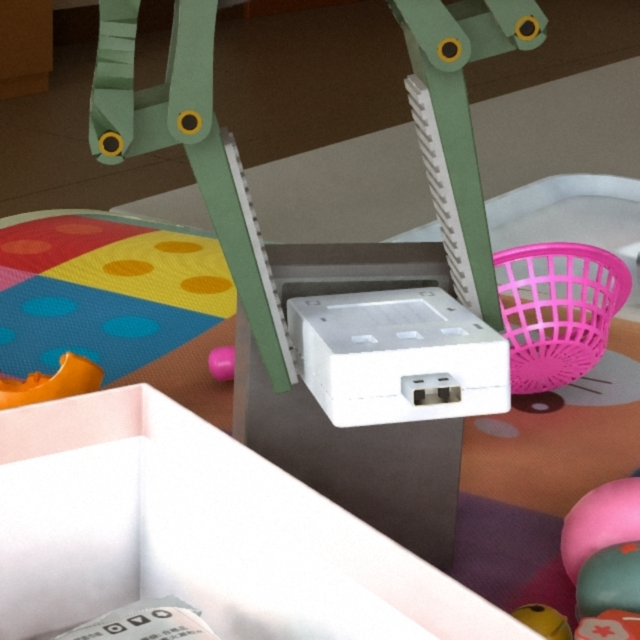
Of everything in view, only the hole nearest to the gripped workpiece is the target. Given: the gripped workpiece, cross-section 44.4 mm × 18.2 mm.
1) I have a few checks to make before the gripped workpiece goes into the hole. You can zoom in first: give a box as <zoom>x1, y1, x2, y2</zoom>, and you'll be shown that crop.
<zoom>220, 220, 520, 520</zoom>
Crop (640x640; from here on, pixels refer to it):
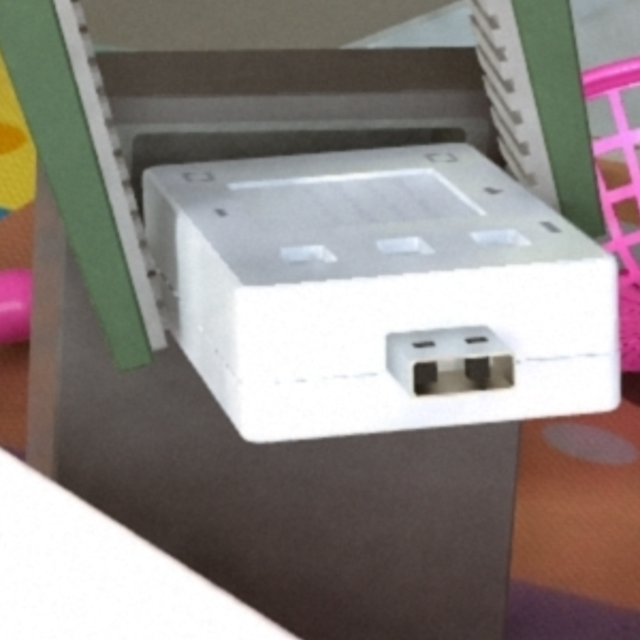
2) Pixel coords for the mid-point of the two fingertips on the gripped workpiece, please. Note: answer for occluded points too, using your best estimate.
x=347, y=267
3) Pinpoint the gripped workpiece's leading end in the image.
x=308, y=220
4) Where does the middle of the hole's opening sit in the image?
x=297, y=199
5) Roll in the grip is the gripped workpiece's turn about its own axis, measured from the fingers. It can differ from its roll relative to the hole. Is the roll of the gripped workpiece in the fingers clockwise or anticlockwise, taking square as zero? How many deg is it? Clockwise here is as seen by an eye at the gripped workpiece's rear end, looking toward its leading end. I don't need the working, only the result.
12.6° clockwise
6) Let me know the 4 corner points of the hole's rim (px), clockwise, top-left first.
x=132, y=133, x=466, y=127, x=456, y=262, x=126, y=272
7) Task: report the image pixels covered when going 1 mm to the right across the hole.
7.3
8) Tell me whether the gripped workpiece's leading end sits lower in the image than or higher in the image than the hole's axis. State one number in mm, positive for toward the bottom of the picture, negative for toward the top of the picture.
1.6
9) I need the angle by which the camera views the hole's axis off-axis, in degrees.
23.3
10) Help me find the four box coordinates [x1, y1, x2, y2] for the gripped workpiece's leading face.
[140, 140, 471, 300]
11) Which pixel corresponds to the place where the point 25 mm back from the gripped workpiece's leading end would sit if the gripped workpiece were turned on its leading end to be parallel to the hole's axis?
x=355, y=284
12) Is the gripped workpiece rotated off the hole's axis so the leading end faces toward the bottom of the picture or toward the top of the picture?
Down
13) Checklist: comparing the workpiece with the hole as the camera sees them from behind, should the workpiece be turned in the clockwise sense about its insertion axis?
Yes
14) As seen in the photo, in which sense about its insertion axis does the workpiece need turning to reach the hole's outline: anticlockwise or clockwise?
clockwise
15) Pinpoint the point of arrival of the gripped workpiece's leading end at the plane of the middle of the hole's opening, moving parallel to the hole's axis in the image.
x=301, y=210
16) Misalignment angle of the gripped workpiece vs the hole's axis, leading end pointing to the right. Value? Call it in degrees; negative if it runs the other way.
2.3
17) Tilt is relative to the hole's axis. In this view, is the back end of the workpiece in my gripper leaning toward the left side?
Yes
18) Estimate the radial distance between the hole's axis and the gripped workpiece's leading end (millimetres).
1.7
